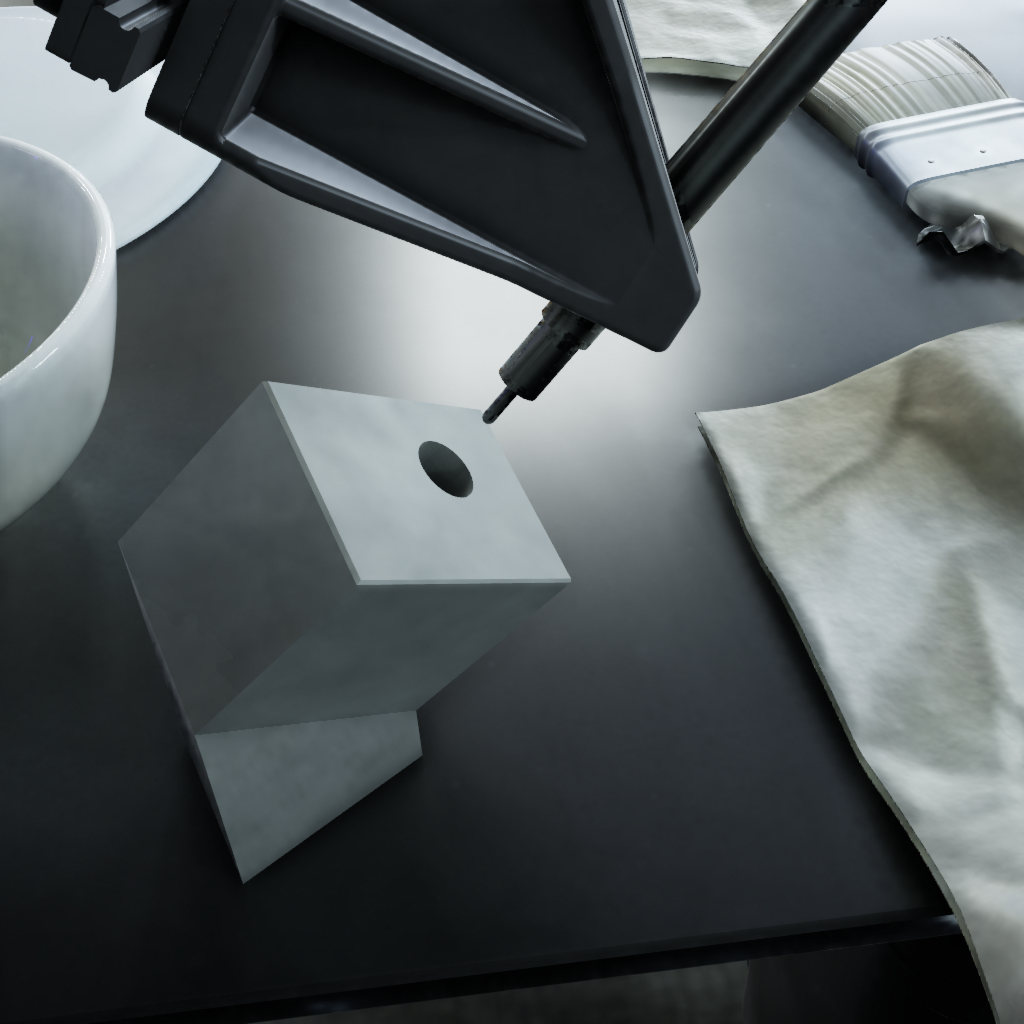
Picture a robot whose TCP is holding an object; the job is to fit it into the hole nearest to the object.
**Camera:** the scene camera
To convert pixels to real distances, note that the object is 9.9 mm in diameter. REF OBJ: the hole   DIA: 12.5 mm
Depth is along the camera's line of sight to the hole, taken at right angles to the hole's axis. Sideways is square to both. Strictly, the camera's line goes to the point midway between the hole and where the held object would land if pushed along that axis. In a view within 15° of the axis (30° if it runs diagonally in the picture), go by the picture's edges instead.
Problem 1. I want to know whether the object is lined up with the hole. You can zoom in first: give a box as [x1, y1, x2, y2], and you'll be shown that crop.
[320, 260, 620, 560]
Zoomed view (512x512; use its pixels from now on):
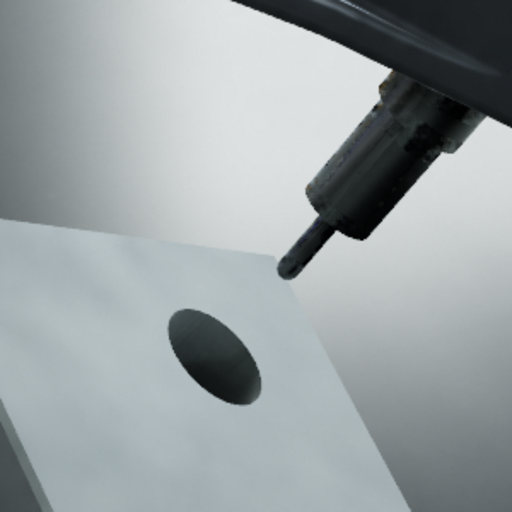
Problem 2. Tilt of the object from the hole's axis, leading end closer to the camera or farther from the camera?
closer
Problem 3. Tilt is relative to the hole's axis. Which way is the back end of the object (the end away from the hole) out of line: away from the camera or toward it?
Away from the camera
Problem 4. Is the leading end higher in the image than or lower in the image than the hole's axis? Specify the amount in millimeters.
higher, 1.3 mm
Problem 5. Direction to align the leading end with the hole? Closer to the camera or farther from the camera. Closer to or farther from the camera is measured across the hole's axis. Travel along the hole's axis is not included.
farther
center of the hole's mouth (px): (215, 356)
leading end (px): (281, 277)
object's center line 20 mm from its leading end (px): (404, 133)
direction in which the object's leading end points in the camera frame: [-0.61, 0.67, 0.42]
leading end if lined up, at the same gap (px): (293, 283)
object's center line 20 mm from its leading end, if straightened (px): (412, 151)
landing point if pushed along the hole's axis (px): (203, 351)
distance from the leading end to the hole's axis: 1.6 mm
